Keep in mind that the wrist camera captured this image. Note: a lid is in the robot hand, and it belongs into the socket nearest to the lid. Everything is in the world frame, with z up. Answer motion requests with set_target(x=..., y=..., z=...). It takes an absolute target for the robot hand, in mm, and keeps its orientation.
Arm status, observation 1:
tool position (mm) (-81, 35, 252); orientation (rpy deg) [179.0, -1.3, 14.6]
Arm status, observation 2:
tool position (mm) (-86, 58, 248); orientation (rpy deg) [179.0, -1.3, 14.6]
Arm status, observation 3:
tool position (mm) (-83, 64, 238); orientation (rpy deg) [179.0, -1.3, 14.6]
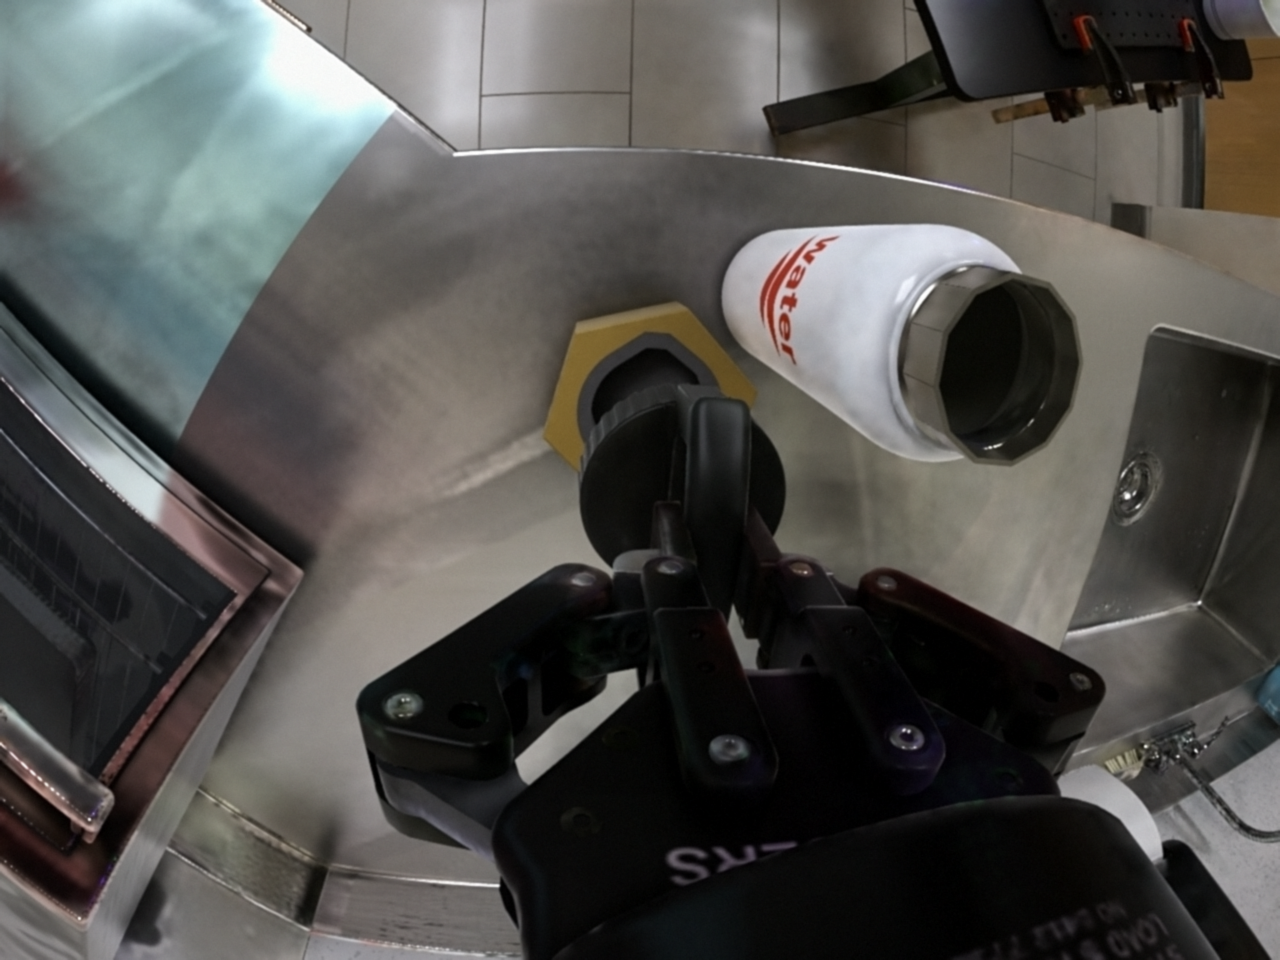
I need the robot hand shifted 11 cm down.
set_target(x=-83, y=64, z=128)
